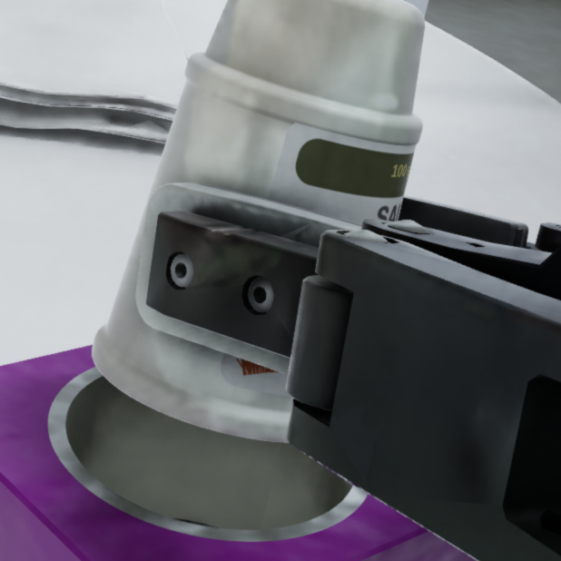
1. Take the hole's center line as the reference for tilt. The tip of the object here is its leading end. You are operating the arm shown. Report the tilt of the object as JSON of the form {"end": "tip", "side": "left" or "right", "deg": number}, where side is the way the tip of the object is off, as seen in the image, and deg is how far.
{"end": "tip", "side": "left", "deg": 2.2}

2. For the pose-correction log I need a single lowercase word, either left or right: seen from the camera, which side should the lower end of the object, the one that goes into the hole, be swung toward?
right

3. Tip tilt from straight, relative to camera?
12.3° toward the camera.

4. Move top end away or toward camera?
toward
